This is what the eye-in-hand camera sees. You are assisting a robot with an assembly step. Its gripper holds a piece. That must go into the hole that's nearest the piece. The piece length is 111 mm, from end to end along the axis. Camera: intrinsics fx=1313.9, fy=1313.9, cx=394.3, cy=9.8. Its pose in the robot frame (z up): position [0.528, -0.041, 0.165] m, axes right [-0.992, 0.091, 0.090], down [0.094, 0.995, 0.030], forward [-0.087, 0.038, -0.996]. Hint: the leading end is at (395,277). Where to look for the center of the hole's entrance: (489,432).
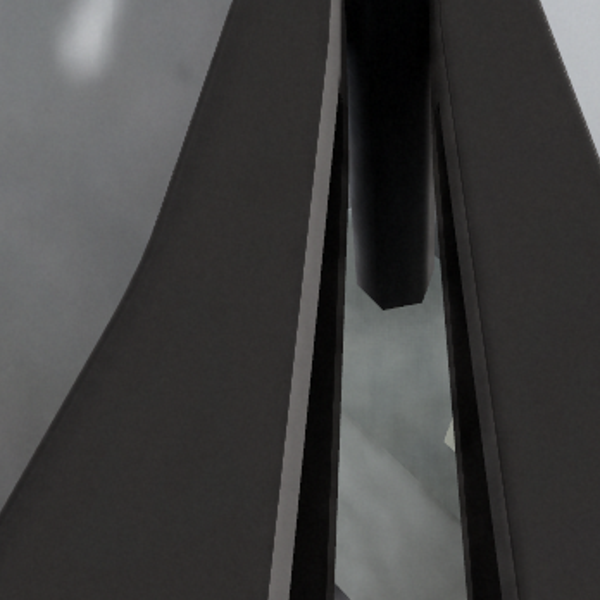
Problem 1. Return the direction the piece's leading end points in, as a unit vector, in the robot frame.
[-0.02, 0.70, -0.72]

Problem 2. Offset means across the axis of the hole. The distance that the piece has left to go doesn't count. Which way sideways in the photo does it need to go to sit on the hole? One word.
right

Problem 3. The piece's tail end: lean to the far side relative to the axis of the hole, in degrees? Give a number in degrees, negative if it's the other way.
-13.0

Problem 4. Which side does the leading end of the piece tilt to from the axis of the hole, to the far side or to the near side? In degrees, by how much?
13.0° to the far side

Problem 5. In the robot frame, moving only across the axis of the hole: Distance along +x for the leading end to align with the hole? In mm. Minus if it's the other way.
-7.0
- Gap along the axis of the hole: 8.8 mm
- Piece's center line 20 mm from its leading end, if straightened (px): (389,116)
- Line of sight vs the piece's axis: 30.6°

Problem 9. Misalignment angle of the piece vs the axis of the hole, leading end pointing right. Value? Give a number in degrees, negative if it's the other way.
-1.0

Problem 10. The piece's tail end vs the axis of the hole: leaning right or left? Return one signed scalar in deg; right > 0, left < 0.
+1.0
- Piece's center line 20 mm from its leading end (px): (392,154)

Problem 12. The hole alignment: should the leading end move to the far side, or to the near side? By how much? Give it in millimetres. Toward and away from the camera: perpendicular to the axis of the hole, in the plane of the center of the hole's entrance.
11.1 mm to the near side

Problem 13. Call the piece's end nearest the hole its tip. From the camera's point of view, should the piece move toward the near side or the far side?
Toward the near side.

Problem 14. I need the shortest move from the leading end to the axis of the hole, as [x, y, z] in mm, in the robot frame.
[-7.0, 6.6, 10.3]
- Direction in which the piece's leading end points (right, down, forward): [0.02, 0.67, 0.74]
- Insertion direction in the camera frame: [0.03, 0.82, 0.57]
